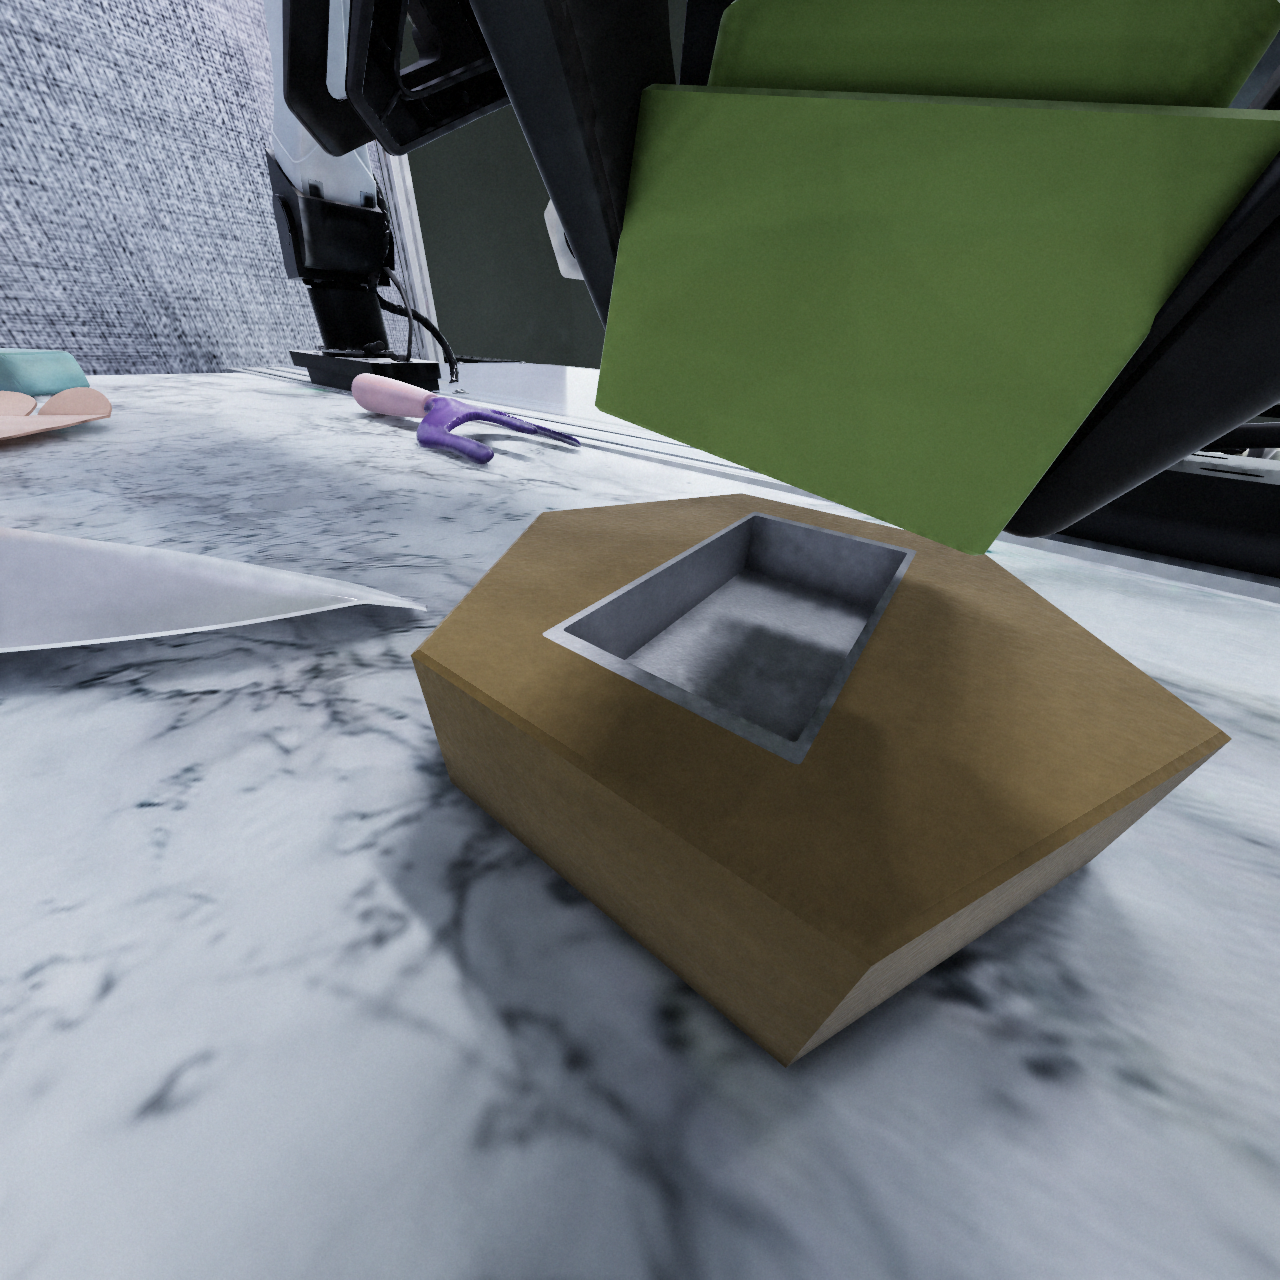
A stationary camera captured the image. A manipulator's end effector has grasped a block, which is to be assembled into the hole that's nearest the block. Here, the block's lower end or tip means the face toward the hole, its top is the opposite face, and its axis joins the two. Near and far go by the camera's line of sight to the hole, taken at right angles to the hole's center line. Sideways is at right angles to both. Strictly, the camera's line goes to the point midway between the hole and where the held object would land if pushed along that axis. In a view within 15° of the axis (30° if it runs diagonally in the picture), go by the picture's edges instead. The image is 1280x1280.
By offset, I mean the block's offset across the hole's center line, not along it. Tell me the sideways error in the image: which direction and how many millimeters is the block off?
Right, 5.6 mm

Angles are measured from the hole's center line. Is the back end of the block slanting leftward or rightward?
It slants rightward.

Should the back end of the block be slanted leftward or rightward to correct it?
It should be slanted leftward.

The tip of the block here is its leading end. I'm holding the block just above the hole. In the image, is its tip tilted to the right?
No

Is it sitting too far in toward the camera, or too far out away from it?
Too far in toward the camera

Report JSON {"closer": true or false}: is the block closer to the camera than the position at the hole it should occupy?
{"closer": true}

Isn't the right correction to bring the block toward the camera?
No
